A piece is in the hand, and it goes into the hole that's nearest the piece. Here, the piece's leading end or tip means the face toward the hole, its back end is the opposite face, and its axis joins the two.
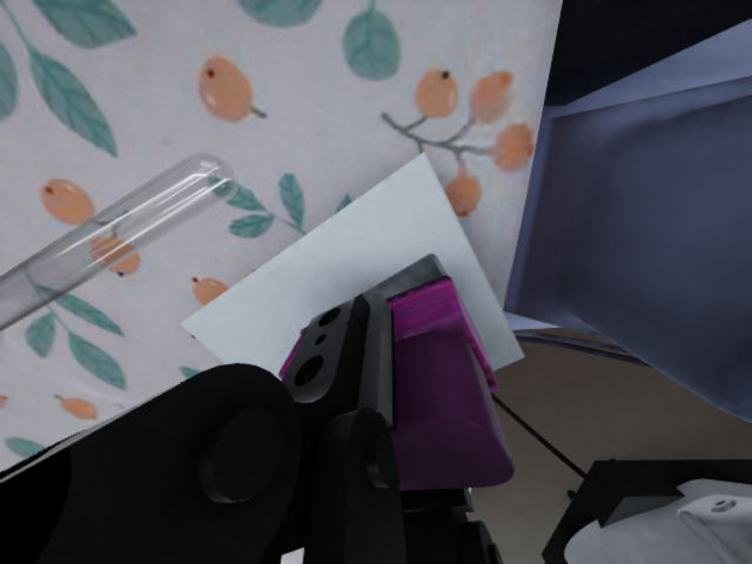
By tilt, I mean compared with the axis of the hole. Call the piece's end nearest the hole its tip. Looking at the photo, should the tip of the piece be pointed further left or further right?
It should be pointed further left.

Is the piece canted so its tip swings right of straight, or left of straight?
Right

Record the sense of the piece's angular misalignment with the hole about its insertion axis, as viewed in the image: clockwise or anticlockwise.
clockwise

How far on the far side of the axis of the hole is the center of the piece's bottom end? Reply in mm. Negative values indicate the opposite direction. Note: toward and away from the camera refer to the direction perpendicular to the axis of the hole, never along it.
-0.4

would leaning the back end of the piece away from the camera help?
no

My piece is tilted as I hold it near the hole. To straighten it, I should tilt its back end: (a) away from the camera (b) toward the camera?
b

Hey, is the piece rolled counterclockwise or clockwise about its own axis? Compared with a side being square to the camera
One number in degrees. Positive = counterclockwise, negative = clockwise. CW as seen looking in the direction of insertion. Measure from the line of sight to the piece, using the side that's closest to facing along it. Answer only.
35.0
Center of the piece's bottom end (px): (385, 338)
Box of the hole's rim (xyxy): [297, 250, 471, 383]
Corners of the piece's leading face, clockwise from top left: (298, 334), (448, 272), (482, 342), (343, 380)
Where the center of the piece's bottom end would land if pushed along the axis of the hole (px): (384, 324)
